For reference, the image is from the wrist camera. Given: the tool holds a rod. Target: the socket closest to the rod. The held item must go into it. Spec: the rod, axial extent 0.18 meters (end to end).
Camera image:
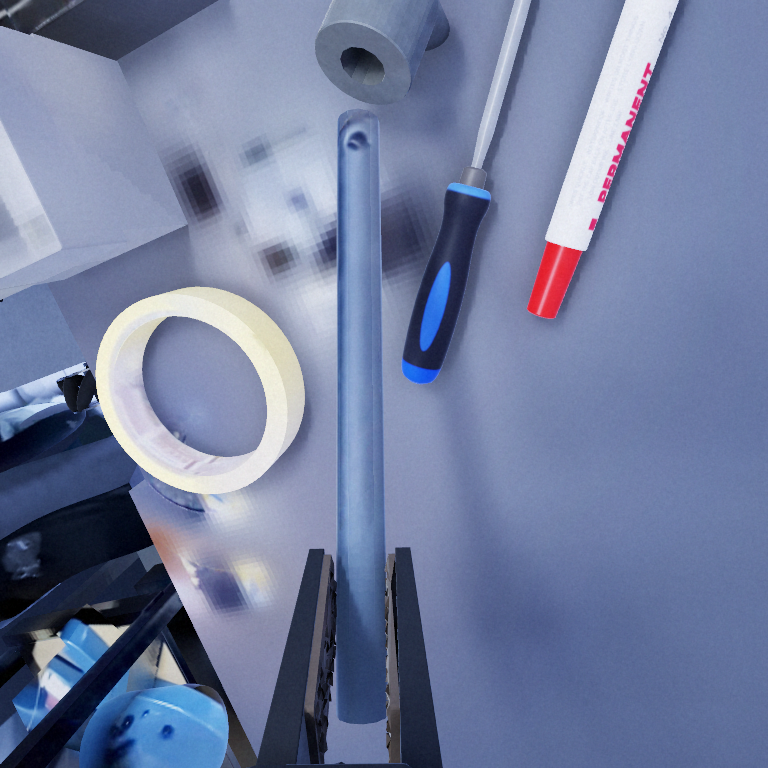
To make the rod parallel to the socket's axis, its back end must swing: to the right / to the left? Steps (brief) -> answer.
Leading end at (358, 122)
50 mm back along its center line: (359, 263)
If it were straight, that would be at (305, 254)
The difference has a component of 52.9 px to the right
At about 3.2 px/mm, that's 52.9 / 3.2 = 16.5 mm
Its back end leans asin(16.5 / 50) = 19° that way, so its leading end points to the left
Answer: left
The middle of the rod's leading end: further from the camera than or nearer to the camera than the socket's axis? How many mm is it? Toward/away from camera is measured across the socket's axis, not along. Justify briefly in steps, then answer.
Leading end at (358, 122), socket at (362, 66)
Gap along the axis ≈ 17.1 mm
Pushed straight in, it lands at (375, 80)
Its miss has a component of 6.5 px further from the camera
Scale that way ≈ 2.02 px/mm
Offset = 6.5 / 2.02 = 3.2 mm
Answer: 3.2 mm further
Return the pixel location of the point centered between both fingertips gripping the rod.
(361, 585)
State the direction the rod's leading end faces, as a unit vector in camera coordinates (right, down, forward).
[-0.01, -0.98, 0.19]
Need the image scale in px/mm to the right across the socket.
3.1
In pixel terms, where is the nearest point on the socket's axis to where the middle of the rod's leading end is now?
(345, 109)
